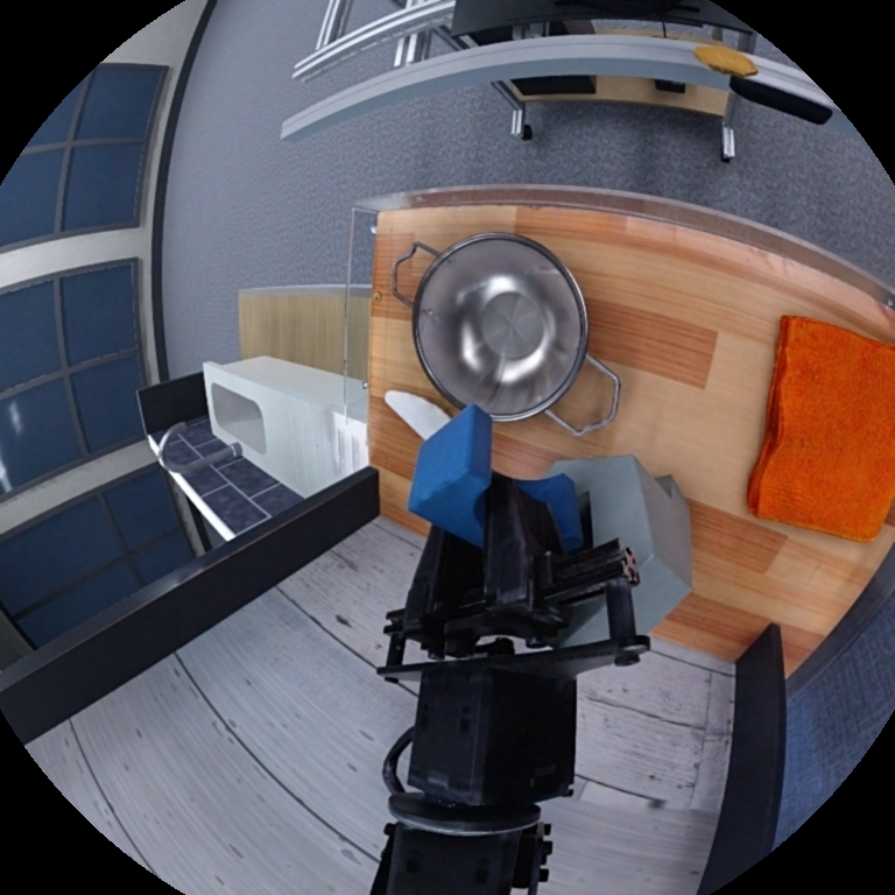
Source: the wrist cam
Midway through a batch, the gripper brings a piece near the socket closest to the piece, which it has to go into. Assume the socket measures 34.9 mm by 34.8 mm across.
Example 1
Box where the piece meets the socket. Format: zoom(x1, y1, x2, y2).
zoom(400, 400, 650, 650)
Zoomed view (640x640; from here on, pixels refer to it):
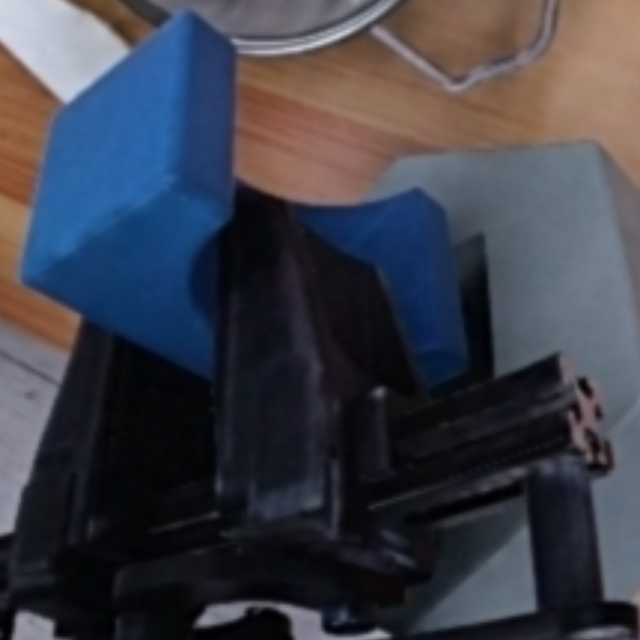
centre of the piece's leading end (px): (383, 322)
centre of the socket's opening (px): (403, 357)
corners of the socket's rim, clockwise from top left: (327, 310), (483, 230), (499, 416), (316, 481)
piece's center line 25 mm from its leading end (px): (283, 257)
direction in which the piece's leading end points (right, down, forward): [0.75, 0.51, 0.43]
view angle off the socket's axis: 48°
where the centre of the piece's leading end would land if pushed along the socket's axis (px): (403, 336)

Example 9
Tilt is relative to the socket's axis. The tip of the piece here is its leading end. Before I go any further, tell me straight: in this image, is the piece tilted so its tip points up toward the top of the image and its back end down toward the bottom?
Yes

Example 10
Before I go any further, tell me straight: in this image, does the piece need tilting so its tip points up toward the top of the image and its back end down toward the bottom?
No

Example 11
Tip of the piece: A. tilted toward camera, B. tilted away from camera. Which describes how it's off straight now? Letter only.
B

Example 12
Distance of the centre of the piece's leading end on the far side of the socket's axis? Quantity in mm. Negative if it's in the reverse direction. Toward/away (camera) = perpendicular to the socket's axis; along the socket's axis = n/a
3

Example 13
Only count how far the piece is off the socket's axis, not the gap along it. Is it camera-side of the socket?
No.

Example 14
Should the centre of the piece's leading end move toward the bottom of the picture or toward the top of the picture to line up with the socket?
down

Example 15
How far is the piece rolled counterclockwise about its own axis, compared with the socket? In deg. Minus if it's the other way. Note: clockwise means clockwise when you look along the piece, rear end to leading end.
2
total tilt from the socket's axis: 7°
